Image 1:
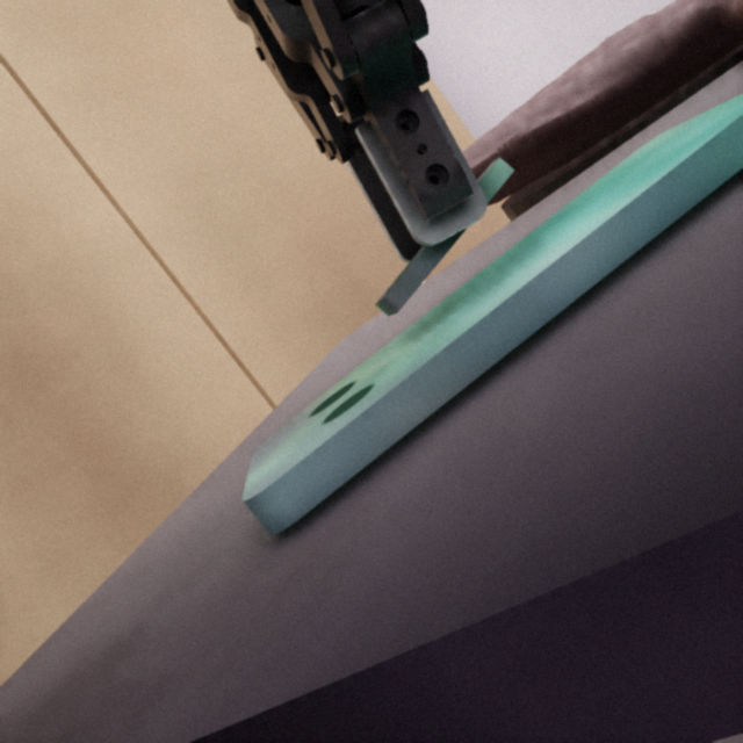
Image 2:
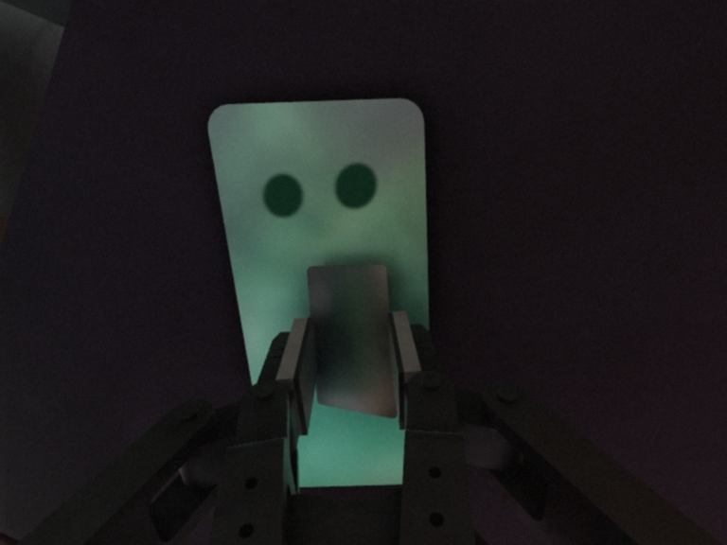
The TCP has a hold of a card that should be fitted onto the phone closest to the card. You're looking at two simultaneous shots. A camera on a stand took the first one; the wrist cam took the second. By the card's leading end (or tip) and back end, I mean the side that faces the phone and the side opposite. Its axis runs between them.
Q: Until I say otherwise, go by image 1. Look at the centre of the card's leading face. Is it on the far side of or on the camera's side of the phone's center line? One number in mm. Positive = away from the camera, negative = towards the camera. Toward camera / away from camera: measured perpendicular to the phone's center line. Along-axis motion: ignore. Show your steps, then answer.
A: Image 1: leading end at [454, 239], phone at [489, 284]
Image 2: leading end at [353, 339], phone at [333, 320]
Let g be the gap along the axis, d the offset away from image 1's camera, and s the offset to the right in image 1
s ≈ -0.4 mm
In image 1 it looks 16.8 mm out along the axis: 0.99 g + 0.13 d = 16.8
In image 2 it looks 9.6 mm across the axis (right is positive): 0.99 d + 0.14 s = 9.6
Solving: g = 15.7 mm, d = 9.8 mm
Final answer: 9.8
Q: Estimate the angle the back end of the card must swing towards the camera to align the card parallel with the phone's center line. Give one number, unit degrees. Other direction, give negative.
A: 0
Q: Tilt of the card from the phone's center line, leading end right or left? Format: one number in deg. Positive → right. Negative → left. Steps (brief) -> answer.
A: Leading end at [454, 239]
10 mm back along its center line: [428, 217]
If it were straight, that would be at [434, 211]
The difference has a component of 8.0 px left
At about 3.44 px/mm, that's 8.0 / 3.44 = 2.3 mm
Its back end leans asin(2.3 / 10) = 13° that way, so its leading end points right
Final answer: 13
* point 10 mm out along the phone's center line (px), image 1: [468, 255]
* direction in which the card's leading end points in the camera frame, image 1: [0.77, 0.64, 0.08]
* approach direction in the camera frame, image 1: [0.60, 0.79, 0.13]
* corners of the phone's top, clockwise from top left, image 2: [202, 106], [423, 86], [435, 485], [269, 487]
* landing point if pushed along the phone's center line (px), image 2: [356, 323]
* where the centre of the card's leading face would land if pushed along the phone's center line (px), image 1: [485, 281]
